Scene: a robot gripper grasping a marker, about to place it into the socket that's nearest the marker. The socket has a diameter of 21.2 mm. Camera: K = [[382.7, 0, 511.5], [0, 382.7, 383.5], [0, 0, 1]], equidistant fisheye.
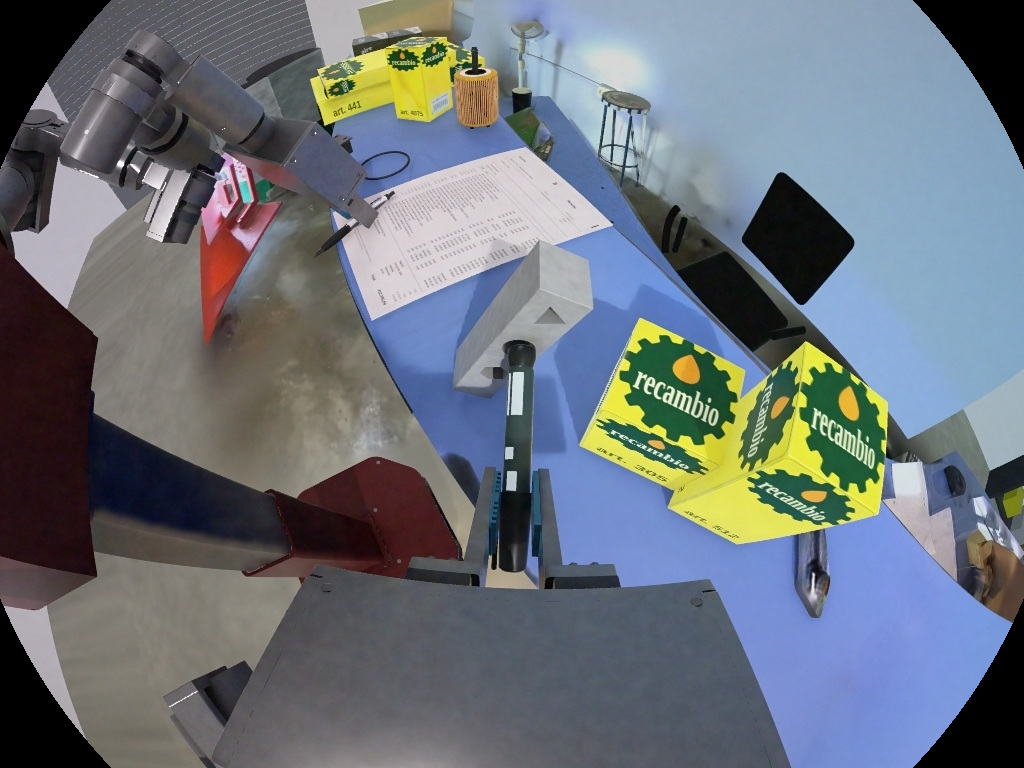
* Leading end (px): (522,347)
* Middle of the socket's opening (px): (518,348)
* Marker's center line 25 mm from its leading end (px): (520,386)
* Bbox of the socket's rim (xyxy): [501, 339, 535, 357]
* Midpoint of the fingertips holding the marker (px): (516,485)
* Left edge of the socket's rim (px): (501,348)
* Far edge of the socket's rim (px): (518,357)
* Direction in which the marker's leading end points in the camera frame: [0.04, -0.96, 0.28]
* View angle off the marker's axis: 68°
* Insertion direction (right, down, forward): [0.04, -0.90, 0.44]
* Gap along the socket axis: 1.5 mm
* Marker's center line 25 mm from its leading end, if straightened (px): (520,384)
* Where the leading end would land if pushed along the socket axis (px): (522,345)
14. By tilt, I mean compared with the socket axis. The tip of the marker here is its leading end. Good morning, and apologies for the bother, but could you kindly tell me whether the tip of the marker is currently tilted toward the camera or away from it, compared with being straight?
Toward
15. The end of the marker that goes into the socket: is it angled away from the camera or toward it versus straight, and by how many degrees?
Toward the camera, 10°
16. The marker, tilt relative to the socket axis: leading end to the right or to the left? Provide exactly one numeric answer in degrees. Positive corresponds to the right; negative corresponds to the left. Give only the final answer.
0
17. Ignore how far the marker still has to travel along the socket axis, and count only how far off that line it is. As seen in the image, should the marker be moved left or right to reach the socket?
Left
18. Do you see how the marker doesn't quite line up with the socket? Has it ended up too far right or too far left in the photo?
It's ended up too far right.
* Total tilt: 10°
